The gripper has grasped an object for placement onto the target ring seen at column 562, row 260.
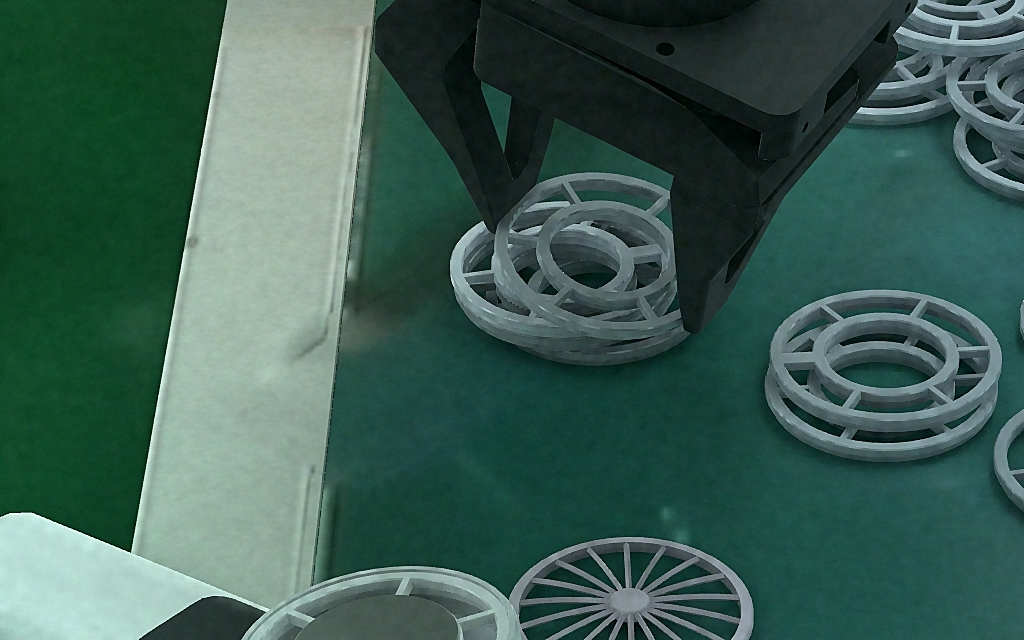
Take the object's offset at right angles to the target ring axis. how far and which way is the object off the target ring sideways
10 mm right
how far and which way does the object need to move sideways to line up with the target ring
10 mm left
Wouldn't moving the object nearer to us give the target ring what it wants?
No
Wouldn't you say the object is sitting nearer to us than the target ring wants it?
Yes
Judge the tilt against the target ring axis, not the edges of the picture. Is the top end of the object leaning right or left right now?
Right
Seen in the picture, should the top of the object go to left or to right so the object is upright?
left
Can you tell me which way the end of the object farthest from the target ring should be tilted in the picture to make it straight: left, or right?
Left
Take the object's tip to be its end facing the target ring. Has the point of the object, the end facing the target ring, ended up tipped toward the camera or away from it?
Away from it
